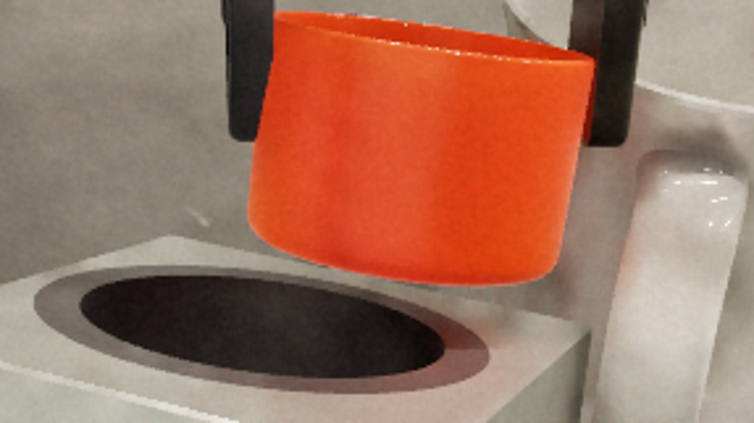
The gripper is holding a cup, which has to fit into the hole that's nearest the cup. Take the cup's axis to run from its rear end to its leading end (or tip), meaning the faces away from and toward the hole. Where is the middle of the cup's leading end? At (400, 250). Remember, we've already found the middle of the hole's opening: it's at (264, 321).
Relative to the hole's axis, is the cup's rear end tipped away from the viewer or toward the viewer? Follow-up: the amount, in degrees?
0 degrees
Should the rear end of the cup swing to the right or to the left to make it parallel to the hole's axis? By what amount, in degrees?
0 degrees
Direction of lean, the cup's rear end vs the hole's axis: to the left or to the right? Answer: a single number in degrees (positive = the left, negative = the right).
0
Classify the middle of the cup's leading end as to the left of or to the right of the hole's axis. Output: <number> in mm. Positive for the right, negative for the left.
19.8
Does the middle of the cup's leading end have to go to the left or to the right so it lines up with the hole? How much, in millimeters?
19.8 mm left
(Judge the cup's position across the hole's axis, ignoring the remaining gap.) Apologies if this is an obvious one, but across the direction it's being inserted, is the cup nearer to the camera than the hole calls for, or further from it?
further
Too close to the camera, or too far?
Too far.
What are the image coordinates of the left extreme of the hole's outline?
(82, 297)
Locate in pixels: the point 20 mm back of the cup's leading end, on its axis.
(417, 128)
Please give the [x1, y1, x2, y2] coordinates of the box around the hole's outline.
[79, 275, 445, 378]
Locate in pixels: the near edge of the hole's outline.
(249, 372)
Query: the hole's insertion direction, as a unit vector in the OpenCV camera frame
[-0.13, 0.99, 0.01]
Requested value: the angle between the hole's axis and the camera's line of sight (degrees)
76
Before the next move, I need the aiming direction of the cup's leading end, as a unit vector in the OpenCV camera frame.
[-0.14, 0.99, 0.02]
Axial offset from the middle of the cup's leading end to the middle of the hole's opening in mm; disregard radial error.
10.8 mm
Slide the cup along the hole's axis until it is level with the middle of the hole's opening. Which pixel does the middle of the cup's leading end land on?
(391, 315)
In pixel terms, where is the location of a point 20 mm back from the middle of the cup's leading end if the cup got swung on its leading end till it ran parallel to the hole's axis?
(417, 128)
